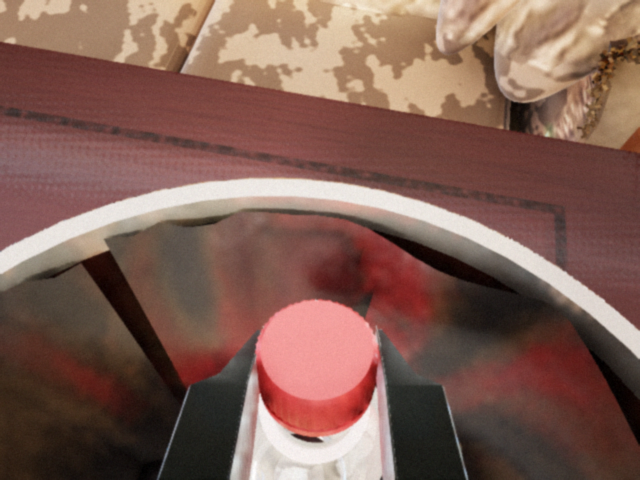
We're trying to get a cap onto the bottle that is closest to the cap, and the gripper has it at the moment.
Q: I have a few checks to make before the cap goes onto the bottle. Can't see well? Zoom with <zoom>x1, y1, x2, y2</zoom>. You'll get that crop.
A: <zoom>190, 220, 450, 480</zoom>
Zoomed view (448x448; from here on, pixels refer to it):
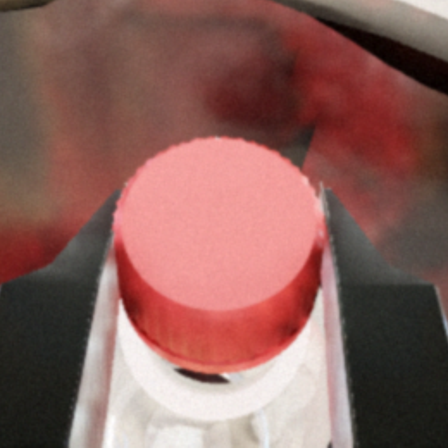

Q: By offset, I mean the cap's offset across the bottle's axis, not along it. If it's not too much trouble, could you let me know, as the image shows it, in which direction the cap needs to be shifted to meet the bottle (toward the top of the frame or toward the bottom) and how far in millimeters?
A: Toward the bottom of the frame, 2.2 mm

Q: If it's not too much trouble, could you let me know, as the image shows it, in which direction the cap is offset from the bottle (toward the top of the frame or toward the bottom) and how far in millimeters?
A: Toward the top of the frame, 2.2 mm

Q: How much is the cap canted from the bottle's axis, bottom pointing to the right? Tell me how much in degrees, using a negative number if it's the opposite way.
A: 3

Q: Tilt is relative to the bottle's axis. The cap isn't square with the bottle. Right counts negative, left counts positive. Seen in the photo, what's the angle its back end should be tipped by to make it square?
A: -3°

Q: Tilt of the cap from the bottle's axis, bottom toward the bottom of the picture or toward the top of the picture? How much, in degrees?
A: Down, 12°
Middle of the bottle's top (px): (214, 316)
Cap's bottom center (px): (218, 276)
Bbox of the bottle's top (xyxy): [117, 222, 310, 418]
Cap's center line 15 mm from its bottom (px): (218, 227)
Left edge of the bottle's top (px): (117, 314)
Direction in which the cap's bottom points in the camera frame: [0.00, 0.65, 0.76]
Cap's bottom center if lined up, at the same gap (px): (219, 290)
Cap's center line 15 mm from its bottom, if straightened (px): (224, 247)
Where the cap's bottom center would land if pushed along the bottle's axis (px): (213, 302)
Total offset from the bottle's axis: 2.2 mm
